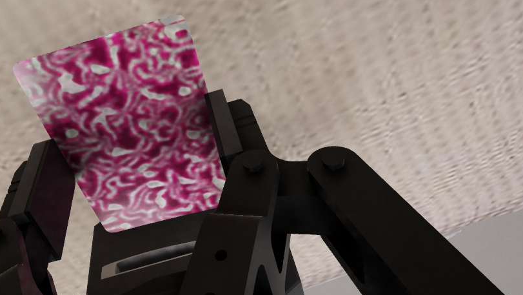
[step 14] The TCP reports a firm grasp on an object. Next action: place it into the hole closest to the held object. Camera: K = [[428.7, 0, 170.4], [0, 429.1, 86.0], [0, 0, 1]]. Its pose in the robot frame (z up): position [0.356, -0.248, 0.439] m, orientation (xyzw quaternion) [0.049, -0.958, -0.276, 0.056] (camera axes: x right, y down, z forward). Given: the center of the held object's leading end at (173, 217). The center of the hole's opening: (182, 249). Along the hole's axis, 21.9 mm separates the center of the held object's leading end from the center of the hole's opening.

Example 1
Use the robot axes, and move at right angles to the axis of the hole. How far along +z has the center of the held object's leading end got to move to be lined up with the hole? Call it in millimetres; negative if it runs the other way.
0
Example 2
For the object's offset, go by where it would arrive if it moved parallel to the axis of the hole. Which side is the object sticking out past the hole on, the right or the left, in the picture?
right
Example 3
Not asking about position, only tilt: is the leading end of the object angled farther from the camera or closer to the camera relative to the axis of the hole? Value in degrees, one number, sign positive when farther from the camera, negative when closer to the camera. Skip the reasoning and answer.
0
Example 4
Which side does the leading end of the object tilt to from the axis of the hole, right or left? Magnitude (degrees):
1° left
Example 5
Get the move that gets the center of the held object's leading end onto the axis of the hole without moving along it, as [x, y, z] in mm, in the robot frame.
[2.1, 0.9, -0.5]
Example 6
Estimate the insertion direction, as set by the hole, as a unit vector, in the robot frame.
[-0.41, 0.91, 0.00]
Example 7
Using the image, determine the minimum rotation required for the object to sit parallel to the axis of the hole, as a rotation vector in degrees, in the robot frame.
[0, 0, 0]
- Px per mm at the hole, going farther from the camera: 1.9
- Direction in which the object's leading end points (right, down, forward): [0.29, 0.80, 0.53]
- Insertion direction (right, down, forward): [0.29, 0.79, 0.53]
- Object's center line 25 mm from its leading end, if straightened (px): (154, 177)
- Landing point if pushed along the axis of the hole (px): (187, 248)
